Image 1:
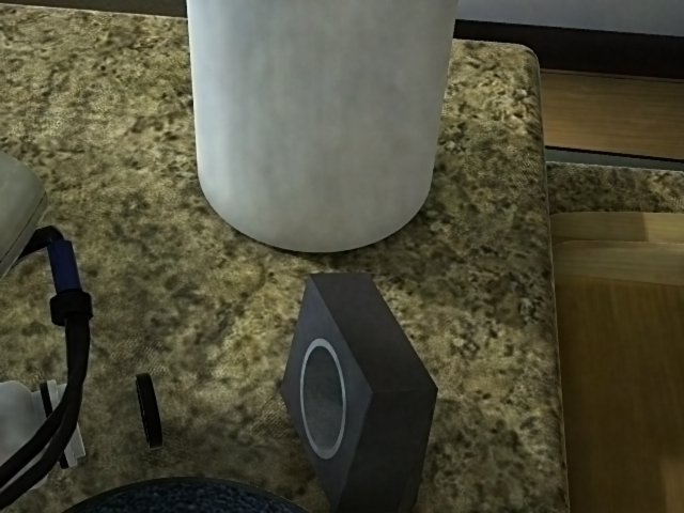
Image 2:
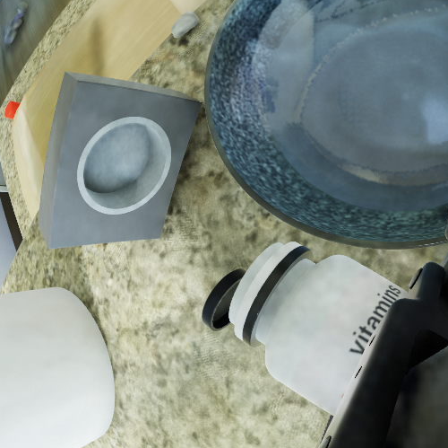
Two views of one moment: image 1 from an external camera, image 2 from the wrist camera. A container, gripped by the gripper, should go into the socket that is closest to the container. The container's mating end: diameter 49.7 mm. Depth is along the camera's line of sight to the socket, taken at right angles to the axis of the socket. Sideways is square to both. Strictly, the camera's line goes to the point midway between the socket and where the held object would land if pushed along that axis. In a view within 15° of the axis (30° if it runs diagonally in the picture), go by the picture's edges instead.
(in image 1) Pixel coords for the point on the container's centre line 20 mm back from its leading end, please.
(32, 431)
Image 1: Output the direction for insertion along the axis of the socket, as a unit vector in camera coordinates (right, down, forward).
[0.92, -0.01, 0.39]
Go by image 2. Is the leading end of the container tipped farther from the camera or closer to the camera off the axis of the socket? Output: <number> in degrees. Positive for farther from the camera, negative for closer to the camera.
-14
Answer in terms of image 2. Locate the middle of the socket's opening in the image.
(126, 167)
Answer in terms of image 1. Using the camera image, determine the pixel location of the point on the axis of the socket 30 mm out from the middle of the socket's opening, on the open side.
(265, 402)
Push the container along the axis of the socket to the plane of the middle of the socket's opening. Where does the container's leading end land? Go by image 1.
(323, 403)
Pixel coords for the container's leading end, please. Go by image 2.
(257, 283)
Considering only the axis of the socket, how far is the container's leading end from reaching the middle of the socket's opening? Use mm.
122.0 mm
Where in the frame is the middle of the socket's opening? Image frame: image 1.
(322, 398)
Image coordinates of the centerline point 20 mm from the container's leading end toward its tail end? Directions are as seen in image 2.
(303, 312)
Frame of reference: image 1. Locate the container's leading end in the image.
(75, 419)
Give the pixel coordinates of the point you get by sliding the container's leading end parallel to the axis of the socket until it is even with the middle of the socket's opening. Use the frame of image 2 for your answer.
(128, 163)
